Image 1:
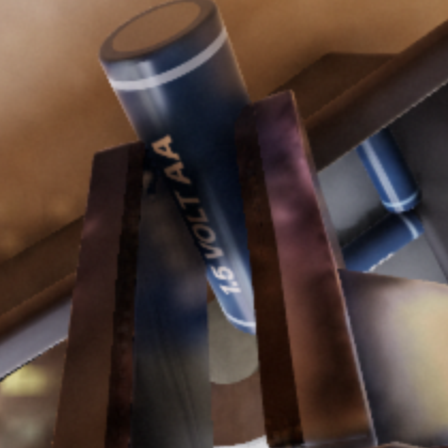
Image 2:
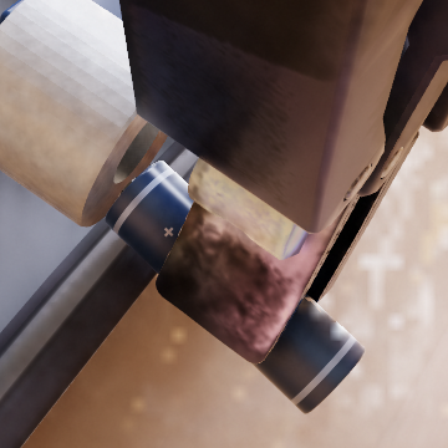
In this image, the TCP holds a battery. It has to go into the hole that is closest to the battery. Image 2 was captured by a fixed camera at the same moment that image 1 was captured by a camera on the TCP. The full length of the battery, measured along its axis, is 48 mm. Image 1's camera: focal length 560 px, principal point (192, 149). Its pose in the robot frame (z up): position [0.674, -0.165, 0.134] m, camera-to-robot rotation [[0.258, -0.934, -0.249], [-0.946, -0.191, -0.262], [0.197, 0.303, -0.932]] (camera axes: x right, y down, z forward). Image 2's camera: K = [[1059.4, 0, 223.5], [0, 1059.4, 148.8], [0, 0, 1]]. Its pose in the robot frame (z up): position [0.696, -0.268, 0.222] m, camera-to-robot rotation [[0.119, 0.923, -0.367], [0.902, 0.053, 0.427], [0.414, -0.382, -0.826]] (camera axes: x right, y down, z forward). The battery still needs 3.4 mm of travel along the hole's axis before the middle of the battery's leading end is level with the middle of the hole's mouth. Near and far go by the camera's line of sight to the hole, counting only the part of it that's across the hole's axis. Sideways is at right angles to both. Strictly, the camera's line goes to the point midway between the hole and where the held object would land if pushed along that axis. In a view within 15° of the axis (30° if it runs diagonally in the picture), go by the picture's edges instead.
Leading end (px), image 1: (269, 299)
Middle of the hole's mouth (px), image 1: (230, 334)
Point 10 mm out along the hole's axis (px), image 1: (203, 302)
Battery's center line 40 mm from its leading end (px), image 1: (177, 85)
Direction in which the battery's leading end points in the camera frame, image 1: [0.34, 0.77, 0.53]
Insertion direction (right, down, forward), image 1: [0.46, 0.68, 0.58]
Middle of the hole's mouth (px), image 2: (139, 148)
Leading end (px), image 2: (128, 186)
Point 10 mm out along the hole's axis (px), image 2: (185, 179)
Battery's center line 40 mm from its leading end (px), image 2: (300, 349)
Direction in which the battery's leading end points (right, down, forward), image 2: [-0.73, -0.66, 0.18]
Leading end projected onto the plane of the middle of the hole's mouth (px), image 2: (112, 175)
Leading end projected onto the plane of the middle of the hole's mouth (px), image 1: (277, 311)
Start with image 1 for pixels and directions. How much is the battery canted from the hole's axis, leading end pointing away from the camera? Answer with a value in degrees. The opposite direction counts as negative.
-2
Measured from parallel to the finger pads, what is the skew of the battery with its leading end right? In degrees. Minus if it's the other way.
0
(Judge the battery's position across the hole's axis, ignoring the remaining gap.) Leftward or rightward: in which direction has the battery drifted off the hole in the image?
Rightward
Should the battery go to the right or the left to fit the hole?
It should go to the left.
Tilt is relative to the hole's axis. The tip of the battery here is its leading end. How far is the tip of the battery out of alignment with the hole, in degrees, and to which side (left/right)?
9 degrees, left
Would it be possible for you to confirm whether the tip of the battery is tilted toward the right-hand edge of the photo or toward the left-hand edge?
It is tilted toward the left-hand edge.
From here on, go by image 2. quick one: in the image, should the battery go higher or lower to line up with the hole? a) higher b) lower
a
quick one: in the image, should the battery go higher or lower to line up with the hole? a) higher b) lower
a
